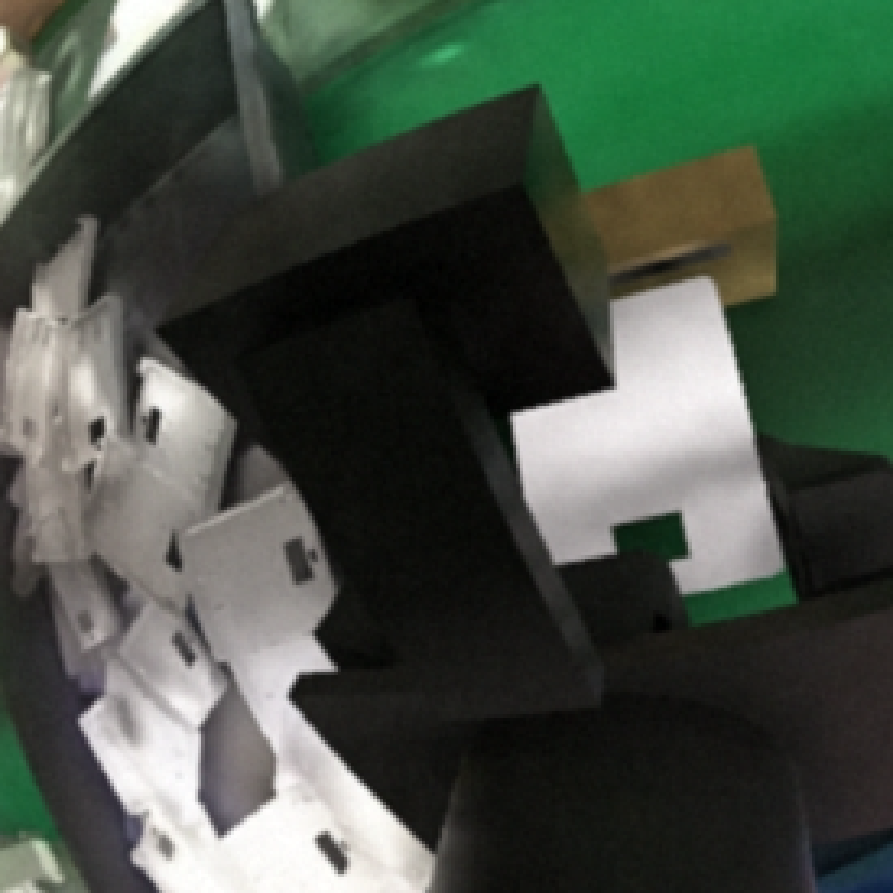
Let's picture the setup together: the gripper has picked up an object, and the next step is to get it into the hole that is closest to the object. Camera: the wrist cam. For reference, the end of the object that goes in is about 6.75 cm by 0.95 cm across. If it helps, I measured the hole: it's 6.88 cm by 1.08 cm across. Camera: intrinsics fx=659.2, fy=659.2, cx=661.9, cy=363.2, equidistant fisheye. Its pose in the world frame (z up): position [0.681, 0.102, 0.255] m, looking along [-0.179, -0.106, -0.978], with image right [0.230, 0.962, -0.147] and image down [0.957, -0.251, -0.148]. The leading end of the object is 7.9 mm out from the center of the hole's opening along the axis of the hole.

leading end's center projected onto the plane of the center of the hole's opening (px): x=600, y=283
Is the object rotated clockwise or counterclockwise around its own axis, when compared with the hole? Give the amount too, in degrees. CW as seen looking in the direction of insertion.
0°
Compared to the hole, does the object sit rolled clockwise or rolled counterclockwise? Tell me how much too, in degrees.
0°
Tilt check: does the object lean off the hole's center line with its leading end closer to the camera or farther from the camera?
farther
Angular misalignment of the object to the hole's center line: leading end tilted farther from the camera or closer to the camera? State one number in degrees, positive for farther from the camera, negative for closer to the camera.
7
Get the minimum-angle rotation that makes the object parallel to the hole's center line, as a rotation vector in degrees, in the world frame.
[0, 7, 0]
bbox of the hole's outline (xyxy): [494, 247, 712, 317]
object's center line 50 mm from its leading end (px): x=638, y=469
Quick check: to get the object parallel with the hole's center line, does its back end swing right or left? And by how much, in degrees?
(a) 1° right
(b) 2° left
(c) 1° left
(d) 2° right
d
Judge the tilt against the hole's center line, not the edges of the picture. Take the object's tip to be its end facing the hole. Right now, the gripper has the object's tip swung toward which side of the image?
Right
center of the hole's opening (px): x=602, y=283
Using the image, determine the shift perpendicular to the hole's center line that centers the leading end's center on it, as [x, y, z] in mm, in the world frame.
[0.0, 0.5, -0.5]
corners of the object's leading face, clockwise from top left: x=500, y=330, x=709, y=273, x=713, y=285, x=512, y=339
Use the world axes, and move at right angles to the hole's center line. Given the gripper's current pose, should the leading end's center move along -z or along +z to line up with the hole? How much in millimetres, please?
Unclear from this view: somewhere between 10.0 mm -z and 2.0 mm +z. A closer look or another angle would help.
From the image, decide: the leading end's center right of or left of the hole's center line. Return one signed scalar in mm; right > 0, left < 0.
-0.6
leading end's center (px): x=606, y=307
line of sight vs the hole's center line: 72°
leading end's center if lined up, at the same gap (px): x=608, y=307
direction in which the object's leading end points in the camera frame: [-0.20, -0.93, 0.30]
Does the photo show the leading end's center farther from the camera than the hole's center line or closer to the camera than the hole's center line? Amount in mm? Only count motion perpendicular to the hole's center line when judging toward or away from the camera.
Can't tell exactly from this view: somewhere between 7.0 mm closer and 7.0 mm farther. I'd look again from closer, or from another side.
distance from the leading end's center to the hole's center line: 0.7 mm
